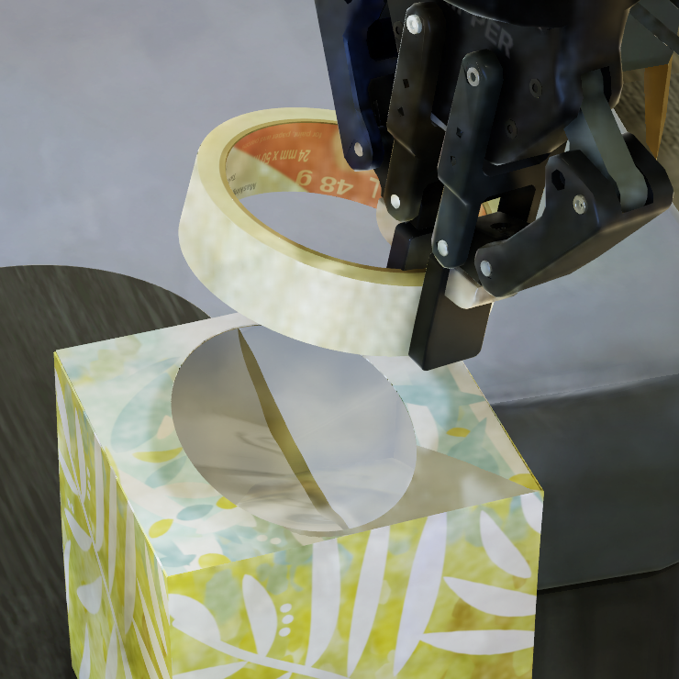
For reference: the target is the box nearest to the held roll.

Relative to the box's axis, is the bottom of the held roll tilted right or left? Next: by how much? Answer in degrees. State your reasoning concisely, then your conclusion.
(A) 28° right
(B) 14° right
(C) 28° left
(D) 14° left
Bottom at x=336, y=264
20 mm back along its center line: x=353, y=206
If it were straight, that would be at x=336, y=207
The difference has a component of 17.0 px right
At about 3.49 px/mm, that's 17.0 / 3.49 = 4.9 mm
Its top leans asin(4.9 / 20) = 14° that way, so its bottom points left
Final answer: D
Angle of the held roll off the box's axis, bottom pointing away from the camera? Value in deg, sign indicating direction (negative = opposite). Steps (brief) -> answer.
Bottom at x=336, y=264
20 mm back along its center line: x=353, y=206
If it were straight, that would be at x=336, y=207
The difference has a component of 2.7 px away from the camera
At about 1.99 px/mm, that's 2.7 / 1.99 = 1.4 mm
Its top leans asin(1.4 / 20) = 4° that way, so its bottom points towards the camera
Final answer: -4
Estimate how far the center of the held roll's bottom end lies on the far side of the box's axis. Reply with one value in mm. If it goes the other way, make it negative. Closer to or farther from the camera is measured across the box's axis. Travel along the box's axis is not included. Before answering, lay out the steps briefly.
Bottom at x=336, y=264, box at x=292, y=418
Gap along the axis ≈ 38.0 mm
Pushed straight on, it lands at x=336, y=368
Its miss has a component of 49.1 px away from the camera
Scale that way ≈ 2.08 px/mm
Offset = 49.1 / 2.08 = 23.6 mm
Final answer: 23.6
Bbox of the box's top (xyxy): [55, 274, 543, 578]
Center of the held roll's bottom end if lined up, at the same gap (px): x=292, y=313
